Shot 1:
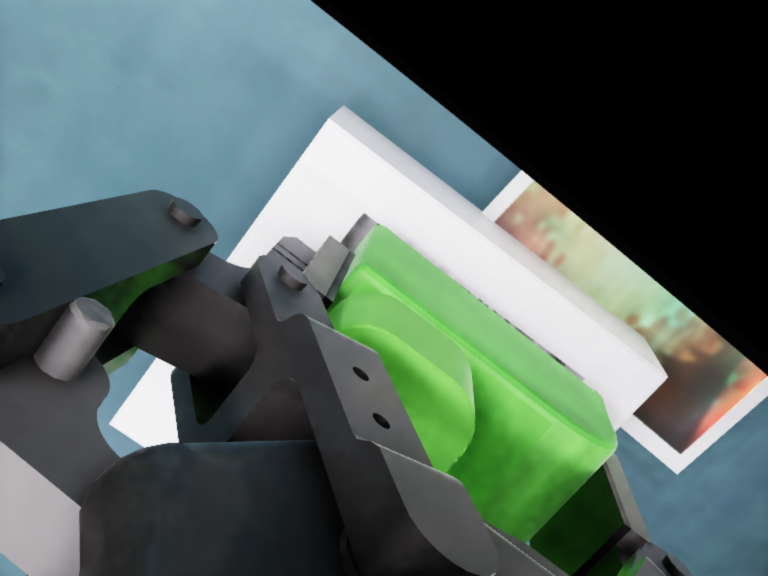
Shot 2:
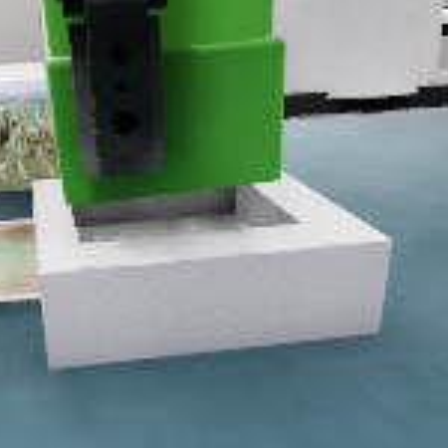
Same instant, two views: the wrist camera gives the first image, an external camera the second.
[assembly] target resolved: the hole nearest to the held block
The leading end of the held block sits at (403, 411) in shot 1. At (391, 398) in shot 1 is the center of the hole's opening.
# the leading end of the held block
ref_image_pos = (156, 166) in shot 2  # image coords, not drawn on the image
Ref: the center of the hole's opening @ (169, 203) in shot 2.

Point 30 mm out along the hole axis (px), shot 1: (382, 460)
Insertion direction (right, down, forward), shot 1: [0.07, -0.31, 0.95]
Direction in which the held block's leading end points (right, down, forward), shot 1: [0.07, -0.26, 0.96]
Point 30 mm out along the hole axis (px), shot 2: (168, 109)
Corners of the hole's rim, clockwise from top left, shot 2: (65, 187), (236, 173), (302, 223), (79, 244)
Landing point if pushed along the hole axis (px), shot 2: (156, 203)
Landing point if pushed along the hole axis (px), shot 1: (405, 388)
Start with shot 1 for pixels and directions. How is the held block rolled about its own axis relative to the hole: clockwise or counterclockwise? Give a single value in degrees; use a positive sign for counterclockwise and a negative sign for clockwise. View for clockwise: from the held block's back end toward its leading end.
-0.6
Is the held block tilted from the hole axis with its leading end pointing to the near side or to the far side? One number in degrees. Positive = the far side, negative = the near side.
2.7
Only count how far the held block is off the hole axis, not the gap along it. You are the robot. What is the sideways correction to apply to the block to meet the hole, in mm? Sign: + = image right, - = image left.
-3.0 mm
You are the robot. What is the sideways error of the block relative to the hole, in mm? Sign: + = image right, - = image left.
+3.0 mm
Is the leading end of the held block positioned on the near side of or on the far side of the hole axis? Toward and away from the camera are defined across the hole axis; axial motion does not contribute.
Near side
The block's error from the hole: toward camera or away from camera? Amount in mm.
Toward camera, 3.0 mm.
